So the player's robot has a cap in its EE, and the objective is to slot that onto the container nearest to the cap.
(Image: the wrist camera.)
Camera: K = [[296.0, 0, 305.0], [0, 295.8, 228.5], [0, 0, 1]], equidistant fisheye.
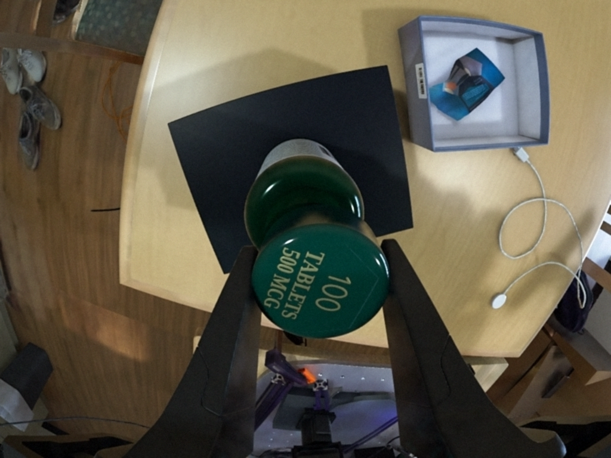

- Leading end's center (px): (319, 260)
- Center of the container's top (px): (308, 246)
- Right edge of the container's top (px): (353, 239)
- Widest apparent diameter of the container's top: 92 px
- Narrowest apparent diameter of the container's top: 81 px
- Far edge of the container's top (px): (314, 283)
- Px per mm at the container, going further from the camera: 2.6
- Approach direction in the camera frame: [-0.05, -0.40, 0.91]
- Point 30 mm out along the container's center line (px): (314, 300)
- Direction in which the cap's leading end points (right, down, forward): [0.02, -0.41, 0.91]
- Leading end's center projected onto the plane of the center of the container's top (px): (318, 254)
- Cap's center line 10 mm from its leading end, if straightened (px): (322, 276)

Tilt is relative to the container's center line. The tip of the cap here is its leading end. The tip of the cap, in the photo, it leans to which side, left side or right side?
right

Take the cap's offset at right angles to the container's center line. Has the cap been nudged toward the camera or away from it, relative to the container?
Away from it

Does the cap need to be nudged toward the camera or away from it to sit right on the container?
Toward it

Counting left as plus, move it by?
3.2 mm
